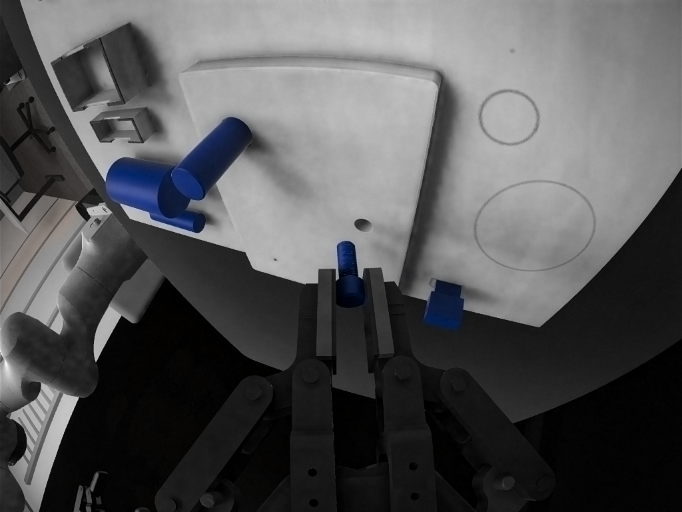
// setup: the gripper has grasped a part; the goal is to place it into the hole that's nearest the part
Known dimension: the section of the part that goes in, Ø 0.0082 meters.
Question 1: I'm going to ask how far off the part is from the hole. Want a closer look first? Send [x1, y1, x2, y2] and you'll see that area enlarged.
[290, 180, 430, 320]
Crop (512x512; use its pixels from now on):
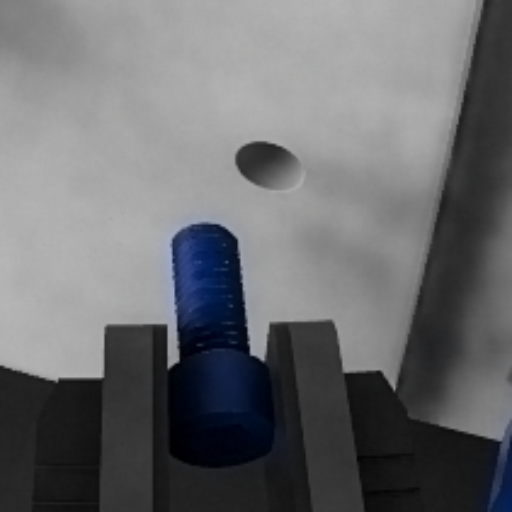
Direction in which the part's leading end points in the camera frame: [-0.06, -0.79, 0.61]

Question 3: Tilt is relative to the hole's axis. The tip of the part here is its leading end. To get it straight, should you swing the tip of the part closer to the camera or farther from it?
closer

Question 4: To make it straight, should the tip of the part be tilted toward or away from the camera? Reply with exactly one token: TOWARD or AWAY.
TOWARD
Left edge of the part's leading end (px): (171,239)
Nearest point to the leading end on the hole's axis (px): (238,252)
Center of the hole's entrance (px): (269,167)

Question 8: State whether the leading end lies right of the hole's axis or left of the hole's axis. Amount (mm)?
Left, 4 mm

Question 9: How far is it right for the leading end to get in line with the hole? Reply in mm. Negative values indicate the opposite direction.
4
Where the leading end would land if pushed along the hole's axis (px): (237,159)
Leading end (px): (204,243)
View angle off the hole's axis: 50 degrees

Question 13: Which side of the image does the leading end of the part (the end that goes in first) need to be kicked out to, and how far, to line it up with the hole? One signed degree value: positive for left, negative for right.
-21°

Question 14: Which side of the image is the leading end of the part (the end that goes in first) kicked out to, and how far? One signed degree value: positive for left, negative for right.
21°
